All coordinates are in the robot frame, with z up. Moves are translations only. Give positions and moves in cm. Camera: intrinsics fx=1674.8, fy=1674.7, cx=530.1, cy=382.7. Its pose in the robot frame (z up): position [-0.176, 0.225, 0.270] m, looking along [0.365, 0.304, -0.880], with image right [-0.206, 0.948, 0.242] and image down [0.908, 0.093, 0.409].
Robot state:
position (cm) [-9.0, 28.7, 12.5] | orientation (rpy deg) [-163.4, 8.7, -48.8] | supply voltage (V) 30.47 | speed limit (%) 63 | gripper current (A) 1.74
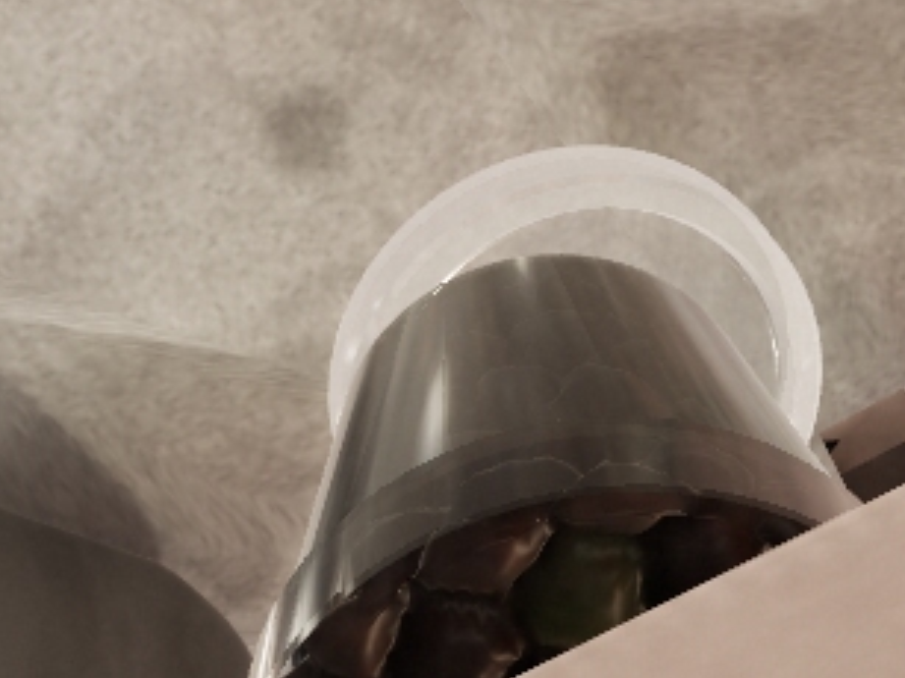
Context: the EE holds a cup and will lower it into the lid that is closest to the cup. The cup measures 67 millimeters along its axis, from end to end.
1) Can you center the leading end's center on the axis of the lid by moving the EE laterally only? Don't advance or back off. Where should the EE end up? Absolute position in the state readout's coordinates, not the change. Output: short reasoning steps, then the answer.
Now at [-9.0, 28.7, 12.5]
Move by [0.6, 1.4, 0.0]
x: -9.0 + 0.6 = -8.4
y: 28.7 + 1.4 = 30.1
z: 12.5 + 0.0 = 12.5
Final answer: [-8.4, 30.1, 12.5]
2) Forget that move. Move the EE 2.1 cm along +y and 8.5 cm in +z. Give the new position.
[-9.0, 30.8, 21.0]
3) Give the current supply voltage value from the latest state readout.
30.47 V
